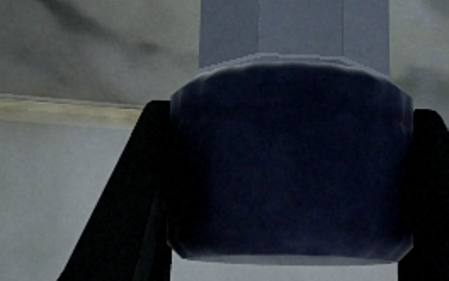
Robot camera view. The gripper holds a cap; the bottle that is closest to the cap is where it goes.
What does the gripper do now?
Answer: Shift the cap 4.3 mm farther from the camera. Then guide it straight on.

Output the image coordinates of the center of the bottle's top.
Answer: (290, 84)

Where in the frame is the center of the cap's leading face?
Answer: (291, 92)

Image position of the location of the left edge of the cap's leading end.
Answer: (175, 90)

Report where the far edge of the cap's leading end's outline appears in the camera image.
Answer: (290, 118)

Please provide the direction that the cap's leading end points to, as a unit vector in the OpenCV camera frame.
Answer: [0.02, -0.98, 0.19]

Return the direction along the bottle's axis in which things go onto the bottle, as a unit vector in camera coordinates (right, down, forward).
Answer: [0.03, -0.98, 0.21]

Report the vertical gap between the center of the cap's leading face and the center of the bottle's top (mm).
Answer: 2.5

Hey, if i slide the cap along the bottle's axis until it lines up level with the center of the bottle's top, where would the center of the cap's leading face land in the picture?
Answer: (291, 75)
